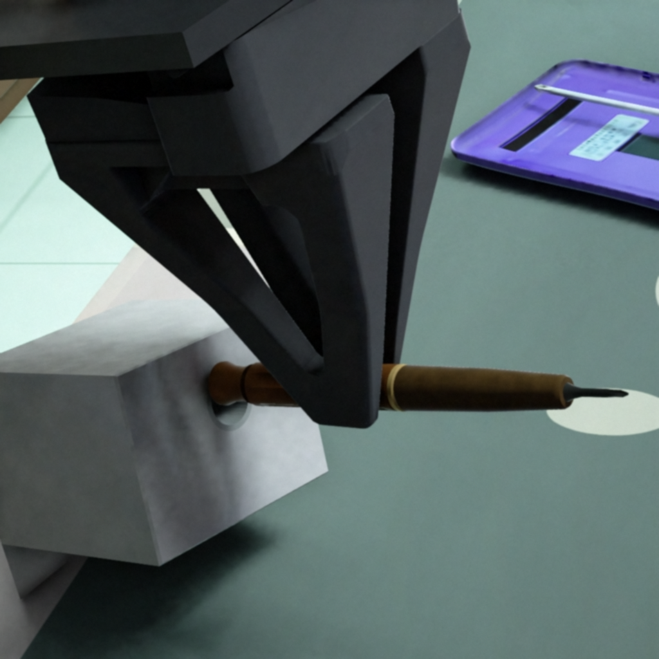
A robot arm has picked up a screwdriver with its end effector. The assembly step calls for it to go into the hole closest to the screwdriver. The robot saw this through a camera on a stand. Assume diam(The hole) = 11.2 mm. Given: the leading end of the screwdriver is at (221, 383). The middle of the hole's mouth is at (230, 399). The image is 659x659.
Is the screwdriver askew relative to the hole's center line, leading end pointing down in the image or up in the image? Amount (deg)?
0.4° down

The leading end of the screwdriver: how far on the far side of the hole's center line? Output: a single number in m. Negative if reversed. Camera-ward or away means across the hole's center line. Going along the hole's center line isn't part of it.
-0.004

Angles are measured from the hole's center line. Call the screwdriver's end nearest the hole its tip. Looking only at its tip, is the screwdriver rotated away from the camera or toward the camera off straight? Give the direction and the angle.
Toward the camera, 5.4°

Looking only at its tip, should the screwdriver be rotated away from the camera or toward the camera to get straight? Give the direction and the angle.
Away from the camera, 5.4°
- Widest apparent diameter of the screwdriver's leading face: 44 px
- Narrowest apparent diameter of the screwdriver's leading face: 29 px
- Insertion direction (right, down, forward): [-0.74, 0.00, 0.68]
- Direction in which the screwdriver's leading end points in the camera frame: [-0.80, 0.00, 0.60]
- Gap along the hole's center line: 0.001 m
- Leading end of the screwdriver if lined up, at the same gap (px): (234, 399)
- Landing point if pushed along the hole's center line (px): (216, 382)
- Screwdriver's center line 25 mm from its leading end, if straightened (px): (305, 385)
